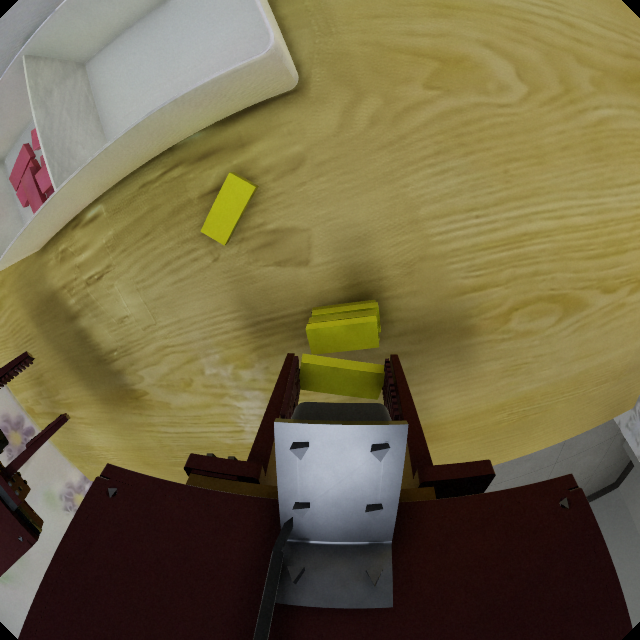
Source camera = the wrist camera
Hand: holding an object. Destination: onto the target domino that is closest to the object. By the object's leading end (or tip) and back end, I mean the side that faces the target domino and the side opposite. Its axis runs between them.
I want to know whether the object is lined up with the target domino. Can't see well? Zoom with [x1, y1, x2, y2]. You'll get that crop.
[240, 270, 400, 430]
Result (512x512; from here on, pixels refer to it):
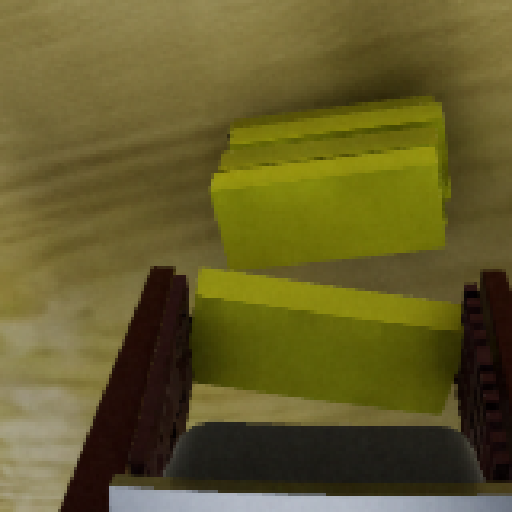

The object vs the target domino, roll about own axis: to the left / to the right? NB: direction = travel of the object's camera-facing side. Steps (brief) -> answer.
Across its leading end, its midline runs from [194, 311] to [452, 346]
Matched to the target domino, that would run from [197, 342] to [457, 315]
So it's rolled about 18° to the right
Answer: right

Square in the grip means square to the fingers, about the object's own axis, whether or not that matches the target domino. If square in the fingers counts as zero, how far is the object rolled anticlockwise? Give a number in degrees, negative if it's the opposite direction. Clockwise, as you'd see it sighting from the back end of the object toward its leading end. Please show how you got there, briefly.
Across its leading end, its midline runs from [194, 311] to [452, 346]
Square in the fingers, that would run from [194, 327] to [456, 331]
So it's rolled about 9° clockwise
Answer: -9

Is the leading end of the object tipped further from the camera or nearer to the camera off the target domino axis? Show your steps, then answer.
Leading end at [325, 330]
10 mm back along its center line: [324, 370]
If it were straight, that would be at [324, 369]
The difference has a component of 1.8 px further from the camera
At about 4.51 px/mm, that's 1.8 / 4.51 = 0.4 mm
Its back end leans asin(0.4 / 10) = 2° that way, so its leading end points nearer to the camera
Answer: nearer

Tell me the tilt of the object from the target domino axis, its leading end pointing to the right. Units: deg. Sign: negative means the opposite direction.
0

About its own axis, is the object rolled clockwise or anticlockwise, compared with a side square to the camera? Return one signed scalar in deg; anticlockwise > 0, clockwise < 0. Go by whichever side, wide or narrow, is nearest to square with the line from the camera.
-9
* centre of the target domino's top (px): [329, 220]
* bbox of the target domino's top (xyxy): [208, 162, 447, 273]
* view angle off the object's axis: 42 degrees
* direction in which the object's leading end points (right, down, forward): [0.07, -0.53, 0.85]
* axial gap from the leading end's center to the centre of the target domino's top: 33.7 mm
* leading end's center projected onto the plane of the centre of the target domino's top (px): [328, 222]
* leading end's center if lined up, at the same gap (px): [326, 328]
